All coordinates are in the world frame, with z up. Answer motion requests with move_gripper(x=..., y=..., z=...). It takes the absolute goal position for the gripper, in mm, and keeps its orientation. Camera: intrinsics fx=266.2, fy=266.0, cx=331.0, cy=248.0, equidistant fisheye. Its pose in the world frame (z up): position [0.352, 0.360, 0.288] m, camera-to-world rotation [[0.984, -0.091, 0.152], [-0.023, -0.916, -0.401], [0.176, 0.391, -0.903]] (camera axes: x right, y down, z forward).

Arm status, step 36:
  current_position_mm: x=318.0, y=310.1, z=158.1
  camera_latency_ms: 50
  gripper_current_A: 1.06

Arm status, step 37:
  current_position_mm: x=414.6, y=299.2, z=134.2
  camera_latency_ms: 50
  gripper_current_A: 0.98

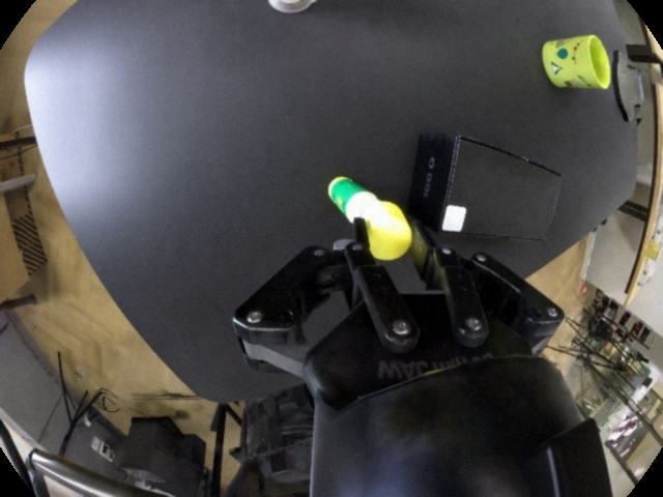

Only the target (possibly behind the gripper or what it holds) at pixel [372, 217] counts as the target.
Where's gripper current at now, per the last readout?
0.98 A

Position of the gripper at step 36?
x=318.0, y=310.1, z=158.1

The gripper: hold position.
move_gripper(x=414.6, y=299.2, z=134.2)
